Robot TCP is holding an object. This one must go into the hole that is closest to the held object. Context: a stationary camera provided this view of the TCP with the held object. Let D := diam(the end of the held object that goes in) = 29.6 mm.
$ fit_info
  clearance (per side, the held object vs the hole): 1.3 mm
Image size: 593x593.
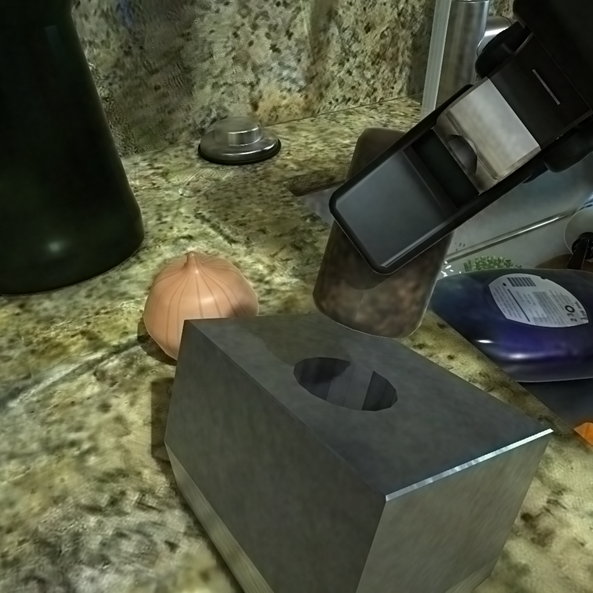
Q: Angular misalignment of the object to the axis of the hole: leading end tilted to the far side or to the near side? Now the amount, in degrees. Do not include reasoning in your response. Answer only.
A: near side, 2 deg
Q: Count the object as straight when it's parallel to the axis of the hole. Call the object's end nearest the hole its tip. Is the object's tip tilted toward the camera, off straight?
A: Yes.
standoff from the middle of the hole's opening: 23.5 mm
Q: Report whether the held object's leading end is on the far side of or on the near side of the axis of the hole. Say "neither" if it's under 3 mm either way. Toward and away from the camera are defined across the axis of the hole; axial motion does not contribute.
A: near side
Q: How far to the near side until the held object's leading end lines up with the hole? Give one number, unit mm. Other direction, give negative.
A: -11.0
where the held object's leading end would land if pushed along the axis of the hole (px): (340, 397)
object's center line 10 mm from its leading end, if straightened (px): (371, 285)
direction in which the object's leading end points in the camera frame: [-0.26, 0.93, 0.27]
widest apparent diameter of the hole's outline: 108 px
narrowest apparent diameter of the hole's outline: 45 px
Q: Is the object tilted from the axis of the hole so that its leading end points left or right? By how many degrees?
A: left, 2 deg
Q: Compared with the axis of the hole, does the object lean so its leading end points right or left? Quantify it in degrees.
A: left, 2 deg
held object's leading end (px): (361, 320)
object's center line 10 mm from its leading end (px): (373, 285)
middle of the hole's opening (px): (345, 381)
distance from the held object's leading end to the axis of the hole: 11.0 mm
